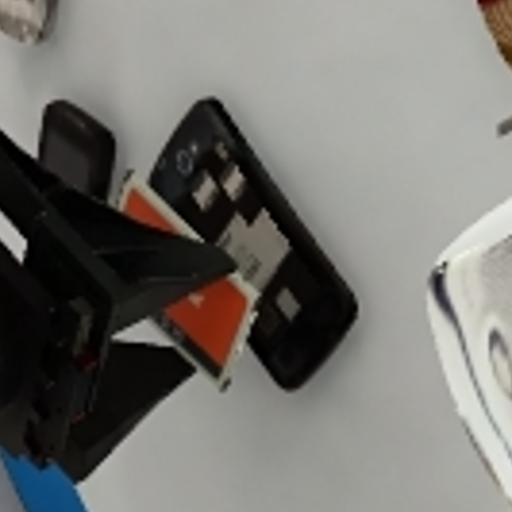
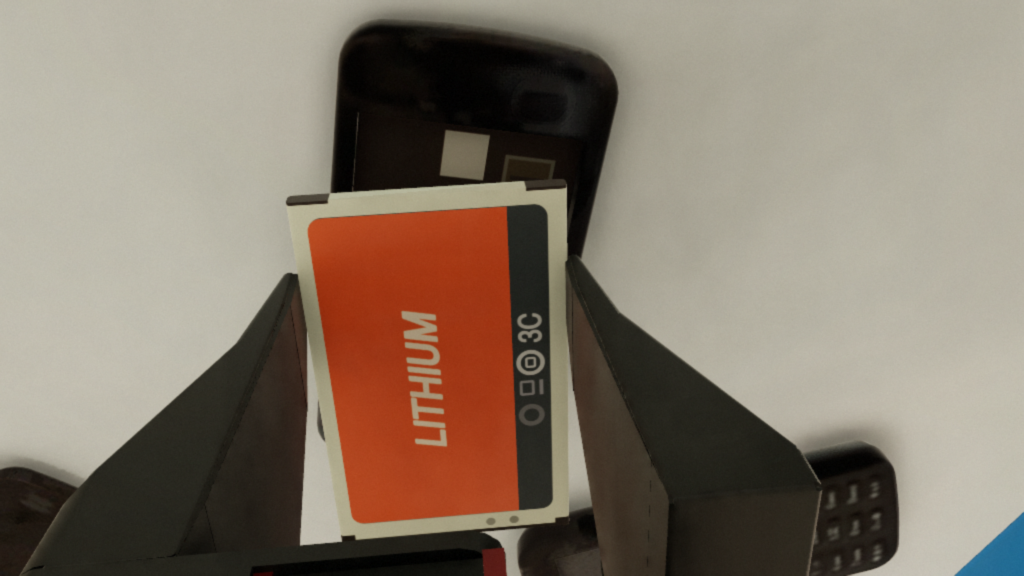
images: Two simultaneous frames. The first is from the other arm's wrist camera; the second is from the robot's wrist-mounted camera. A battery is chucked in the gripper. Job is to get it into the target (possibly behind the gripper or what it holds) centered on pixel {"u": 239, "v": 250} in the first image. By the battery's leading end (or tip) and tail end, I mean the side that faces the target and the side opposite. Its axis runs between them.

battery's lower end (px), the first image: (177, 280)
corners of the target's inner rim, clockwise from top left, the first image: (216, 135), (320, 287), (266, 362), (165, 216)
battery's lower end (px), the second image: (443, 372)
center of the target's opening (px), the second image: (453, 280)
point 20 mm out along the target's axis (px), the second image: (454, 321)
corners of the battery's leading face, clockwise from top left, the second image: (288, 195), (564, 178), (567, 513), (343, 533)
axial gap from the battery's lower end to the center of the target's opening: 45.4 mm
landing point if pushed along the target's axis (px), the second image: (441, 270)
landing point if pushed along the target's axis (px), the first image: (245, 250)
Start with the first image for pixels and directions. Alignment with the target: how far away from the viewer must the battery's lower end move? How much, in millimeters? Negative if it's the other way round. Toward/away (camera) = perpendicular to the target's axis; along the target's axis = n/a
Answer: +4.3
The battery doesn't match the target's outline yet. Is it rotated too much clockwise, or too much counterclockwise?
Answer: It's rotated too much counterclockwise.
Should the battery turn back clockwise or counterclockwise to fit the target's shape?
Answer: clockwise
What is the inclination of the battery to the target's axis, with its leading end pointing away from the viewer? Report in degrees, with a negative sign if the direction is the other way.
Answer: +2
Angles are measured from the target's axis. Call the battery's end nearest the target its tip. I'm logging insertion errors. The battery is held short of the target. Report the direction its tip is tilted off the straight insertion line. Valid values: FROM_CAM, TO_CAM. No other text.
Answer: FROM_CAM
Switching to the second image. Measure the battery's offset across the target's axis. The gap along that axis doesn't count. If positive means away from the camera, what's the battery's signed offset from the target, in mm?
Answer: -3.3 mm
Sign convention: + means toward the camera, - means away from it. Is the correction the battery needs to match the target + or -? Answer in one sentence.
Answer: The correction is -.
